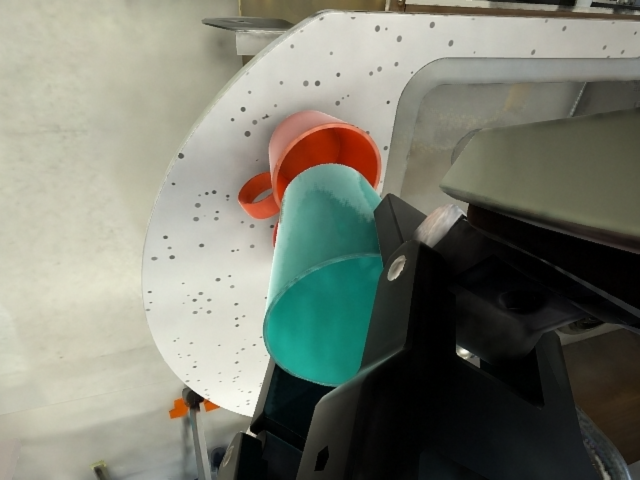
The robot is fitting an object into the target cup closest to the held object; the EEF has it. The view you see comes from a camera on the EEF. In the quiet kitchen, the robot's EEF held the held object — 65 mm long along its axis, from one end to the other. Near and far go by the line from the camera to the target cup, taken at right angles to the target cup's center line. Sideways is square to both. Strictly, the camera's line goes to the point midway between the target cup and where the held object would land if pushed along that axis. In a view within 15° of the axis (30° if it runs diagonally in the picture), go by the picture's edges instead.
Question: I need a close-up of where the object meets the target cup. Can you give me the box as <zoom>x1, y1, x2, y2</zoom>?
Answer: <zoom>140, 0, 500, 360</zoom>
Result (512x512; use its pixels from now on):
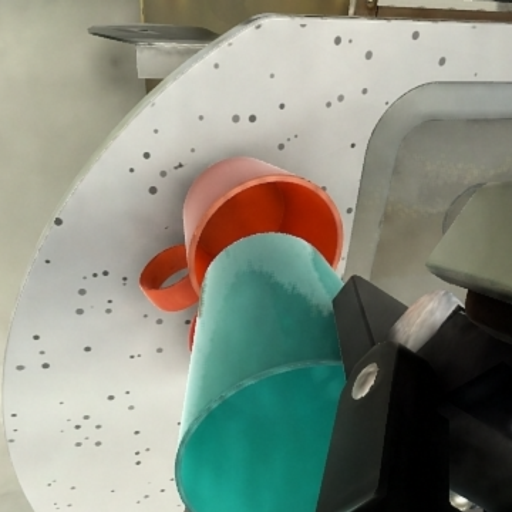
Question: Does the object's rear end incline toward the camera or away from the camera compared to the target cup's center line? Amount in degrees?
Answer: Toward, 9°
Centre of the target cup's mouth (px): (269, 256)
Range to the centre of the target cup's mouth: 19.2 cm
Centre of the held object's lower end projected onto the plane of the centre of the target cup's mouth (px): (228, 233)
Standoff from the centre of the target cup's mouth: 39 mm
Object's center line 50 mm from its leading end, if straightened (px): (345, 413)
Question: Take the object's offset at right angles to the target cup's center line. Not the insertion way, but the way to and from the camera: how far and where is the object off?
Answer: 17 mm too close to the camera
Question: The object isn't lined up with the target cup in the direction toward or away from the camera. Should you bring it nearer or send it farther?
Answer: Farther
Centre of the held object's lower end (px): (267, 292)
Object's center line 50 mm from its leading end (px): (297, 412)
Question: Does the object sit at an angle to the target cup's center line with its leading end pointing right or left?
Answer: Right
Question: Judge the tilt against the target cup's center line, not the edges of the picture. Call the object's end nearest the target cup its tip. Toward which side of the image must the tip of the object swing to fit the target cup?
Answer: Left
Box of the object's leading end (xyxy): [201, 231, 332, 346]
